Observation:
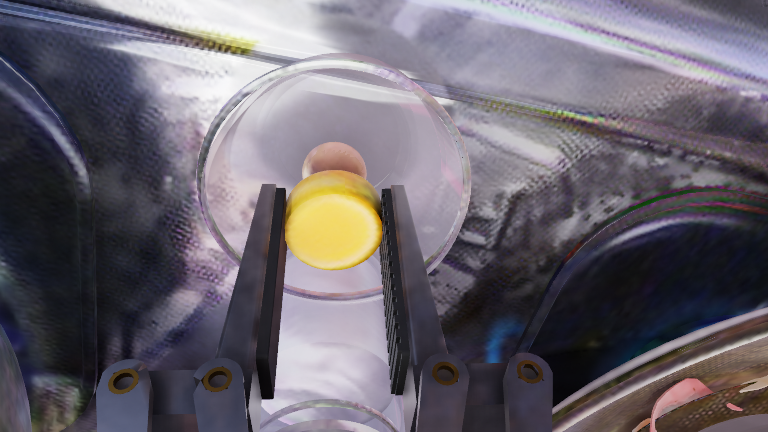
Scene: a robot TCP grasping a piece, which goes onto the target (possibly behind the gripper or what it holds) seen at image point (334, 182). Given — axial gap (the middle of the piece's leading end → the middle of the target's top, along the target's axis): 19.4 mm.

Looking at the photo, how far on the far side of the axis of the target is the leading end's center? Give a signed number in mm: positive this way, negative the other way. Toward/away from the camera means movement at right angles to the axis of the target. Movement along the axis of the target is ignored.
-0.3

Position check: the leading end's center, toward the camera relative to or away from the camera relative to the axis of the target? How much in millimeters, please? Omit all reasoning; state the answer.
0.3 mm toward

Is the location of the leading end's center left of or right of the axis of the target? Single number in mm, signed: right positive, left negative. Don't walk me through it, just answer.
0.0

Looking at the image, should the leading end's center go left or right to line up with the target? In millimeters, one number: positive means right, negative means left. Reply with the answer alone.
0.0

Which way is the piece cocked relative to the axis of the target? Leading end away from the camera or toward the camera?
Toward

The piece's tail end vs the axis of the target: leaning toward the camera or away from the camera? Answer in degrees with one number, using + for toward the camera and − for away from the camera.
-4
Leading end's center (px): (334, 208)
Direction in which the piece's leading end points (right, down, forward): [-0.06, -0.58, 0.81]
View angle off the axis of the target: 28°
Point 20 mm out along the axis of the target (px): (333, 210)
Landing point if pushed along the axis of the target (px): (334, 181)
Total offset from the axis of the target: 0.3 mm
